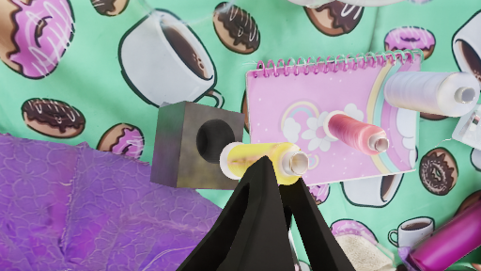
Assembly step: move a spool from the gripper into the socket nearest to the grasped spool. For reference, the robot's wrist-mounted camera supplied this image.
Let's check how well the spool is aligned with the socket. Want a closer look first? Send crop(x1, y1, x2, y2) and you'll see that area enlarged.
crop(140, 40, 350, 250)
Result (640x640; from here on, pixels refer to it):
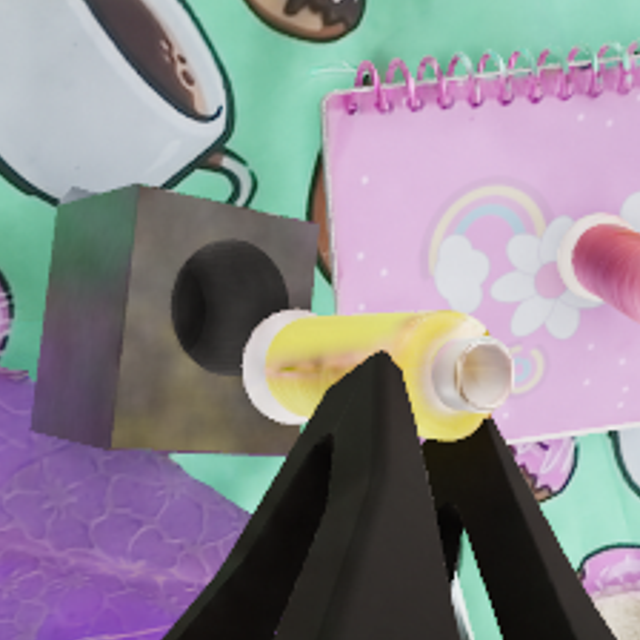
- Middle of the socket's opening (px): [232, 307]
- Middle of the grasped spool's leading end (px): [294, 366]
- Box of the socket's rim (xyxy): [170, 239, 289, 376]
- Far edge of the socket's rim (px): [289, 309]
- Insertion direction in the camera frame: [-0.59, 0.03, 0.81]
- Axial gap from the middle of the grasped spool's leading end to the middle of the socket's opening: 3.5 mm
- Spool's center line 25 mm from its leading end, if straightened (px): [374, 370]
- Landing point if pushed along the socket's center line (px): [284, 365]
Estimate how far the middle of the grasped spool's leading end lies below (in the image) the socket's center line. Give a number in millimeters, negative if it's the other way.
11.5
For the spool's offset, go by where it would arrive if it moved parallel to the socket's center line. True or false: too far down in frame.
True
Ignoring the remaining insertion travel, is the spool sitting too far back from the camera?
Yes.
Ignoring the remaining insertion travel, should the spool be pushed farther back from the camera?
No.
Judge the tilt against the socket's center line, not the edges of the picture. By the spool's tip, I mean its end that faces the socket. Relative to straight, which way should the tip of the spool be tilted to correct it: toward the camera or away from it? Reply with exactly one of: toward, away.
toward
